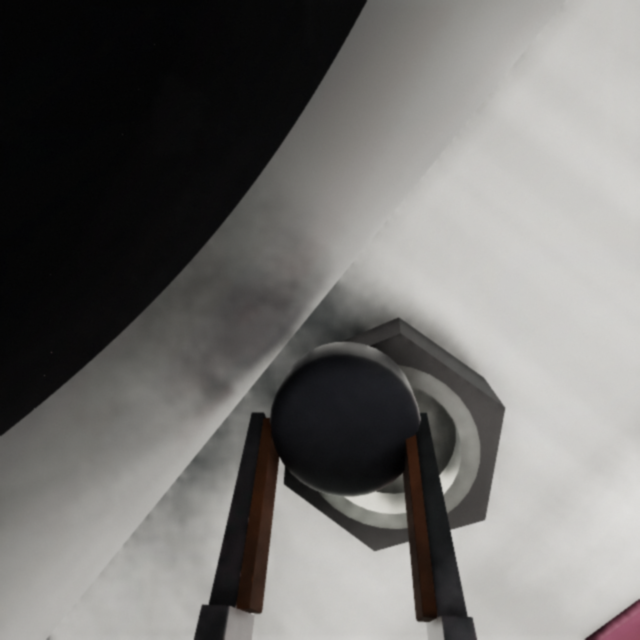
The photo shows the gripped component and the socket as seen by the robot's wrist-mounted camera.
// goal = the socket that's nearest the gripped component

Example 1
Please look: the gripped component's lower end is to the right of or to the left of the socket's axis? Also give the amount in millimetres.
Left, 15.6 mm

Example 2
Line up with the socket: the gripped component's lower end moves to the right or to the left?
Right

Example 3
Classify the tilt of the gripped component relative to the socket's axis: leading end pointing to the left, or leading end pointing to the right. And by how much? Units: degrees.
Left, 5°

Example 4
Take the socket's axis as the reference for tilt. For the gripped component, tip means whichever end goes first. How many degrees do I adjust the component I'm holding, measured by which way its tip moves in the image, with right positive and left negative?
5°

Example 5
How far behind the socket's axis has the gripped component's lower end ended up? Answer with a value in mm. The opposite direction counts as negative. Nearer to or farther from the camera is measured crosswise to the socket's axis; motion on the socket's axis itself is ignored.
-16.8
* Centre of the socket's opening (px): [386, 449]
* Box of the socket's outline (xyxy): [316, 381, 461, 513]
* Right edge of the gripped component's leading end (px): [412, 414]
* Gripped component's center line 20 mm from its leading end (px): [343, 433]
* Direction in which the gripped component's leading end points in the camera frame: [0.09, -0.19, 0.98]
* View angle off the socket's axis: 28°
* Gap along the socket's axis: 7.2 mm
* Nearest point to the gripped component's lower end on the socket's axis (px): [386, 460]
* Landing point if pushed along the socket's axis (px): [347, 397]
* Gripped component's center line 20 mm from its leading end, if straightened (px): [337, 433]
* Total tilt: 5°
